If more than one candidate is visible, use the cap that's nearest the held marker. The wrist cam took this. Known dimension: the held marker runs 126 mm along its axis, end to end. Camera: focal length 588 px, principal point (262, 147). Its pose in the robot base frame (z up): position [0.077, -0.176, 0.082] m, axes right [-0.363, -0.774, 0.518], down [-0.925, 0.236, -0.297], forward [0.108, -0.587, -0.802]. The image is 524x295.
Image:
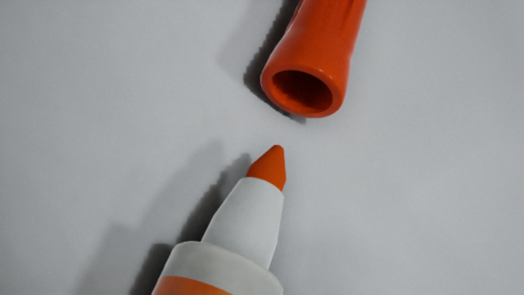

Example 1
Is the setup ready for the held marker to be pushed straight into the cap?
Yes. It's lined up and straight, so push it straight in.
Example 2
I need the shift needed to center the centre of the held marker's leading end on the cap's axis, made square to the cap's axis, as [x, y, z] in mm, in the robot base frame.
[-0.6, -0.6, -1.4]
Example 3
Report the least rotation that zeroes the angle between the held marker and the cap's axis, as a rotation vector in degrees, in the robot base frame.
[0, 0, 1]
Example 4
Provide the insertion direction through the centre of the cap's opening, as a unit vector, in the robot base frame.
[0.69, -0.73, 0.00]
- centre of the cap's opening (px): (300, 92)
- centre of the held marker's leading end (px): (279, 145)
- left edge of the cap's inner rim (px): (269, 81)
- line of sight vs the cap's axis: 54 deg
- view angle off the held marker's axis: 59 deg
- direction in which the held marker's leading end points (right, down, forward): [0.34, -0.80, 0.50]
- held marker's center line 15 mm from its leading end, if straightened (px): (248, 228)
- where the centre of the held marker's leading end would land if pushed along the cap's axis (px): (301, 86)
